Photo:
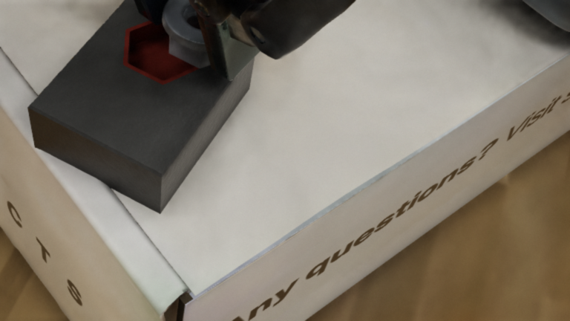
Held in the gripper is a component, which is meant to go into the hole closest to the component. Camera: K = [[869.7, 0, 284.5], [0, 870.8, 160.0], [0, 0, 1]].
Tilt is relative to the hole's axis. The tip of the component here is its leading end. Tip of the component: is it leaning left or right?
Left.
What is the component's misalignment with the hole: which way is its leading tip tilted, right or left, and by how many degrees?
Left, 2.7 degrees
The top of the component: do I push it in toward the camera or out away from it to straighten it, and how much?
In toward the camera, 6.2 degrees
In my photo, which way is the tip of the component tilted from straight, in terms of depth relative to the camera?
Toward the camera
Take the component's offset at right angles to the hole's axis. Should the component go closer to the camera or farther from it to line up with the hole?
Farther
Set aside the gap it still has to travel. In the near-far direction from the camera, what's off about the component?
It's too near the camera.
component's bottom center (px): (199, 44)
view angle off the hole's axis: 40.3°
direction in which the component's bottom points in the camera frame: [-0.18, 0.63, 0.76]
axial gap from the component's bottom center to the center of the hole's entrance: 4 mm
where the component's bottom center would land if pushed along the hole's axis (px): (198, 53)
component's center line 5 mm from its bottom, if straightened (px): (200, 34)
